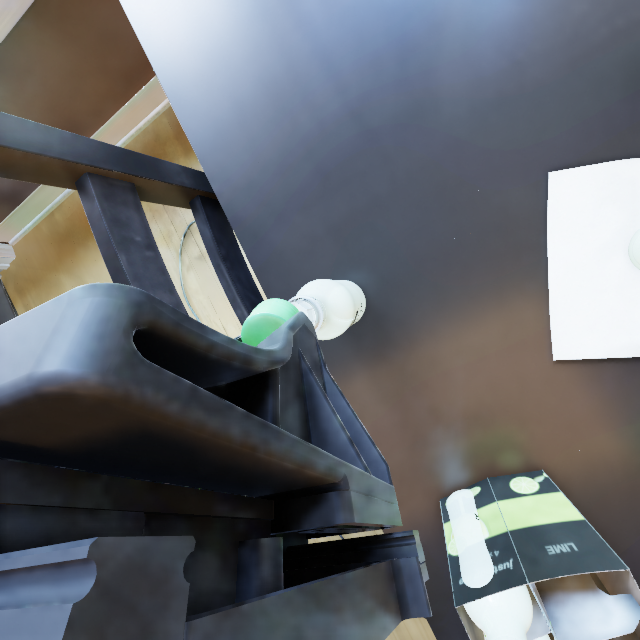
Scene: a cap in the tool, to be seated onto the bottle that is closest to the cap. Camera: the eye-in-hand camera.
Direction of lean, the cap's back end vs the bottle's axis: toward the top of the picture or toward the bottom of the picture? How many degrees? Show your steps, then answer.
Leading end at x=277, y=323
10 mm back along its center line: x=272, y=332
If it were straight, that would be at x=269, y=326
The difference has a component of 6.9 px toward the bottom of the picture
At about 2.22 px/mm, that's 6.9 / 2.22 = 3.1 mm
Its back end leans asin(3.1 / 10) = 18° that way, so its leading end points toward the top of the picture
Answer: 18° down
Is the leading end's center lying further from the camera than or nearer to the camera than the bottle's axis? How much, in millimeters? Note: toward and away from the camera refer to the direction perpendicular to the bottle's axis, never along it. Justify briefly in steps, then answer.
Leading end at x=277, y=323, bottle at x=292, y=319
Gap along the axis ≈ 25.2 mm
Pushed straight on, it lands at x=295, y=317
Its miss has a component of 3.7 px nearer to the camera
Scale that way ≈ 1.66 px/mm
Offset = 3.7 / 1.66 = 2.2 mm
Answer: 2.2 mm nearer
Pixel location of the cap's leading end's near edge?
x=301, y=315
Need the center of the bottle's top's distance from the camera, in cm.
17.0 cm
